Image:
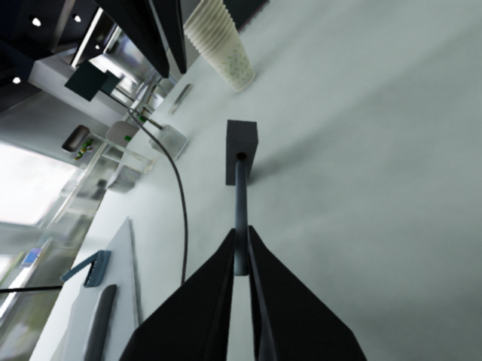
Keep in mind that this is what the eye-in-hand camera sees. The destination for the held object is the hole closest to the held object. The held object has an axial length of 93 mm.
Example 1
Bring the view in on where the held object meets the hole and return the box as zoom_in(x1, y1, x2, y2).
zoom_in(200, 120, 300, 220)
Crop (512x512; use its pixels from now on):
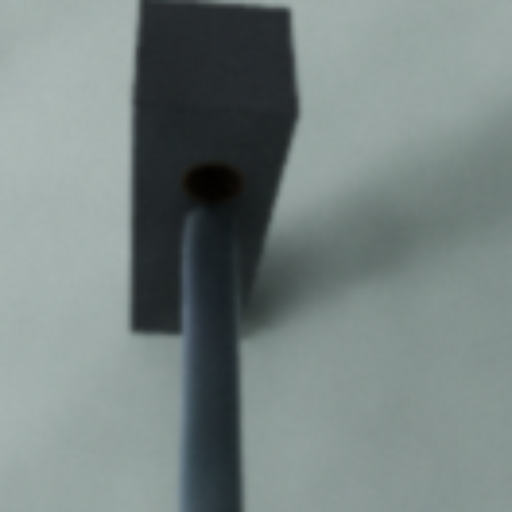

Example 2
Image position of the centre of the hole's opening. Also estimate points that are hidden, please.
(212, 183)

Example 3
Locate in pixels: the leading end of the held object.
(210, 219)

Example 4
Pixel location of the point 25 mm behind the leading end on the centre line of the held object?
(210, 329)

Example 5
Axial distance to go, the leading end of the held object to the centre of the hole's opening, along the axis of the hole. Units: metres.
0.002 m

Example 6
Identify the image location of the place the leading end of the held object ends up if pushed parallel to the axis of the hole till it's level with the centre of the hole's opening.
(210, 212)

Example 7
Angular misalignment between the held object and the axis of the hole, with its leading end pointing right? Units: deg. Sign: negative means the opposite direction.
0.2

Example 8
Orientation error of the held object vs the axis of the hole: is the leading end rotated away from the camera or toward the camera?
Away

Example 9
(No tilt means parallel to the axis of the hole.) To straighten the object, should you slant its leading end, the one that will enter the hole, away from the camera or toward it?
toward

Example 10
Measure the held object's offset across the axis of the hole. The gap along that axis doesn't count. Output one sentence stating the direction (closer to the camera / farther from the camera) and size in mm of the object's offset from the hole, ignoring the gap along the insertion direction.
The object is 8 mm farther from the camera.

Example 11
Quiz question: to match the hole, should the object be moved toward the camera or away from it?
Toward it

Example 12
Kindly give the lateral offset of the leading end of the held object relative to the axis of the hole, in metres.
0.008
